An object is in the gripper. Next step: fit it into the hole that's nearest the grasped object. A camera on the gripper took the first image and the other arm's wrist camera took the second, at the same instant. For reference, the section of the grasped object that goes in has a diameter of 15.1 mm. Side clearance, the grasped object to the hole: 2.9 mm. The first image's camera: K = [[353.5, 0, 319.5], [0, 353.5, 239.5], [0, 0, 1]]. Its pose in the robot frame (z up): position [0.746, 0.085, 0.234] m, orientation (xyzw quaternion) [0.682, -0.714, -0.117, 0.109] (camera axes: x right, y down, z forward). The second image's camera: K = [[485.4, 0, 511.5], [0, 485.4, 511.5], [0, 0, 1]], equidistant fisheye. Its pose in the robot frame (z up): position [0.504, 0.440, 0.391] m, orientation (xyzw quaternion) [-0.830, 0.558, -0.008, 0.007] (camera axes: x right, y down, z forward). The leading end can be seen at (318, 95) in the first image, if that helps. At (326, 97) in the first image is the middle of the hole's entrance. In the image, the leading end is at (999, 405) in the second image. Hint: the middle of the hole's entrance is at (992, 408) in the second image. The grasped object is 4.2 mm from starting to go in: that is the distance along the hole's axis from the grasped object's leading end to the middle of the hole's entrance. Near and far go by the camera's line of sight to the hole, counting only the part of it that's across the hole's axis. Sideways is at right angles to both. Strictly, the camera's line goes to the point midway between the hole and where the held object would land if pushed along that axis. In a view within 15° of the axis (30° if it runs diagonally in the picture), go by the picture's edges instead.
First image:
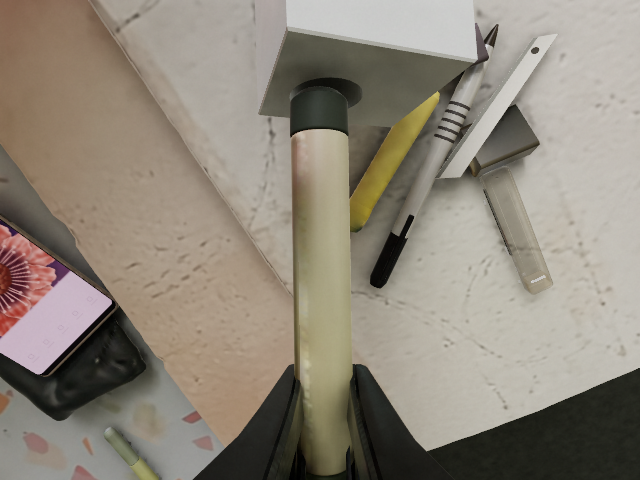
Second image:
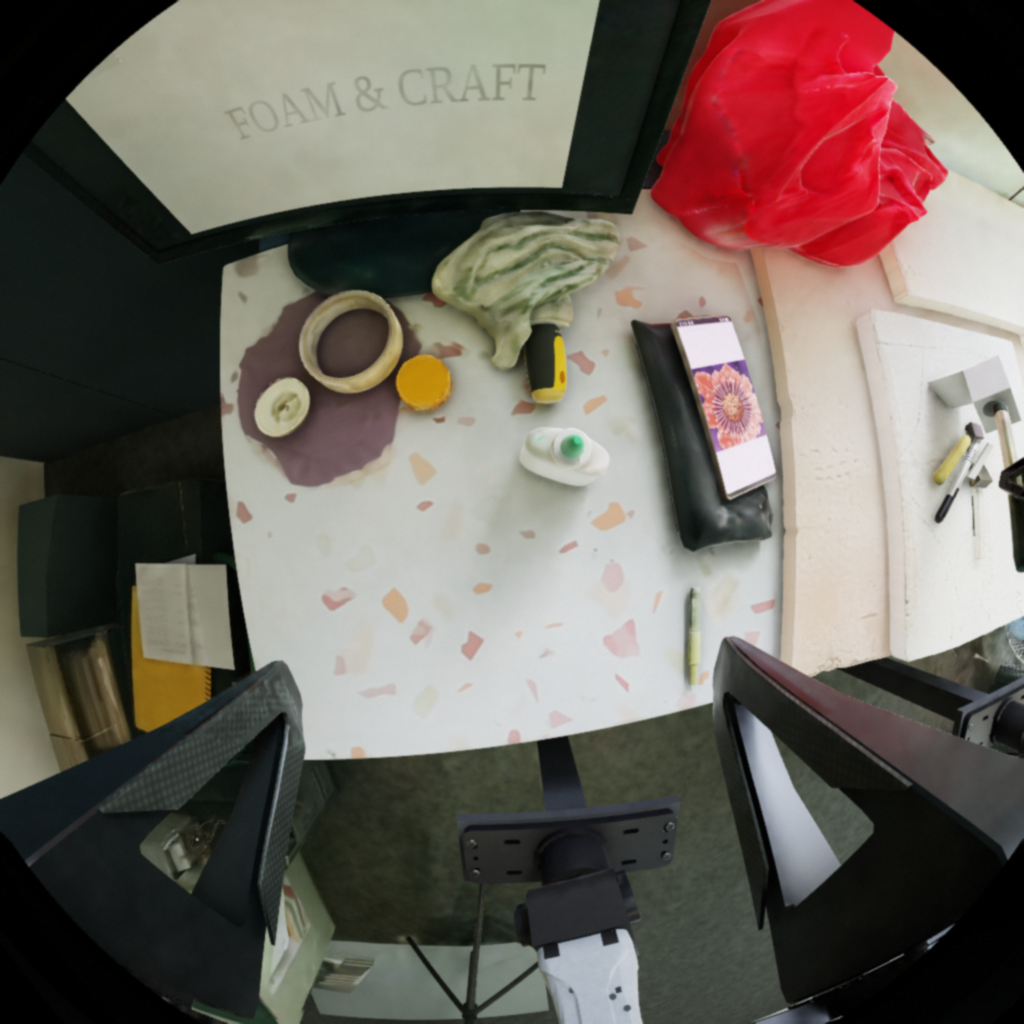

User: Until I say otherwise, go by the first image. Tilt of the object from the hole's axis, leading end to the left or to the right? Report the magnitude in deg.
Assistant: 1° right
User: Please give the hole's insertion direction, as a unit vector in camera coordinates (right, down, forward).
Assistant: [-0.04, -1.00, 0.08]
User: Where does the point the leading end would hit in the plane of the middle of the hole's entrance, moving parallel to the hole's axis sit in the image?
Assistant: (318, 80)
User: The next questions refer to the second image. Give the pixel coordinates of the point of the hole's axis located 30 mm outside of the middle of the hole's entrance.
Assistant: (999, 434)
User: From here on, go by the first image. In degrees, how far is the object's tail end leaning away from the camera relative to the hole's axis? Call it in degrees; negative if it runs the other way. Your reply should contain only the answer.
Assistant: 3
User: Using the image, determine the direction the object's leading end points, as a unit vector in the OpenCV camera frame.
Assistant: [-0.02, -1.00, 0.02]
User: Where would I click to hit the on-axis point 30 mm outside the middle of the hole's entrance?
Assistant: (330, 200)
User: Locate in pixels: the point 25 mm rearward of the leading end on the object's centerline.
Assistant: (320, 191)
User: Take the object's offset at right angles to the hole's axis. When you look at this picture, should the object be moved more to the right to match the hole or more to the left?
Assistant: right
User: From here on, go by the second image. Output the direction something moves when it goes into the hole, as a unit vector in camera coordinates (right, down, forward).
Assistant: [0.35, -0.84, 0.41]
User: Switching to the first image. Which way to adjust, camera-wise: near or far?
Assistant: Far.
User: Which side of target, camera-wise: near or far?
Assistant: Near.
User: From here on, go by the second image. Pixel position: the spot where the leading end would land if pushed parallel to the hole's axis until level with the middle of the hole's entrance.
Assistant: (998, 402)
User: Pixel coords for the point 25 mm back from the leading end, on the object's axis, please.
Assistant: (1004, 428)
